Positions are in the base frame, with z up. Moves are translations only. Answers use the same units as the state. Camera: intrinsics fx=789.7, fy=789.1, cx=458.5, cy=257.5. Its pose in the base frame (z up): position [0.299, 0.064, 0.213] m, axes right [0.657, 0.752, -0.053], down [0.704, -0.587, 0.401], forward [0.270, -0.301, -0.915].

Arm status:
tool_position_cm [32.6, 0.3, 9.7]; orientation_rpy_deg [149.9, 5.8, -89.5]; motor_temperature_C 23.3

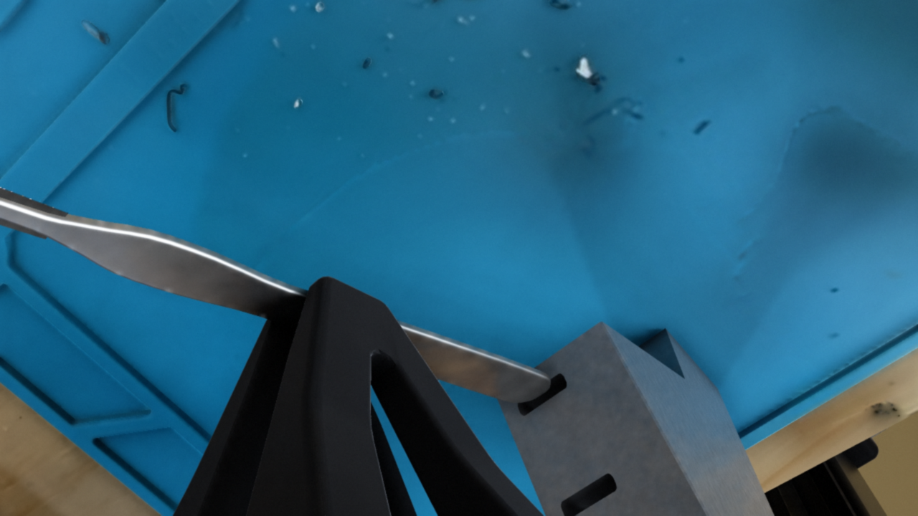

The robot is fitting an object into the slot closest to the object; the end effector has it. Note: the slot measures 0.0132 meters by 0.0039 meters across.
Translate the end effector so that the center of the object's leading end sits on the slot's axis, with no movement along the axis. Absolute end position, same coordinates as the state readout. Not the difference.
[32.6, 0.3, 9.7]

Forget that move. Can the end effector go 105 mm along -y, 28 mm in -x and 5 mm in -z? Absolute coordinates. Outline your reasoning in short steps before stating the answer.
Now at [32.6, 0.3, 9.7]
Move by [-2.8, -10.5, -0.5]
x: 32.6 - 2.8 = 29.8
y: 0.3 - 10.5 = -10.2
z: 9.7 - 0.5 = 9.2
Answer: [29.8, -10.2, 9.2]

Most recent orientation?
[149.9, 5.8, -89.5]
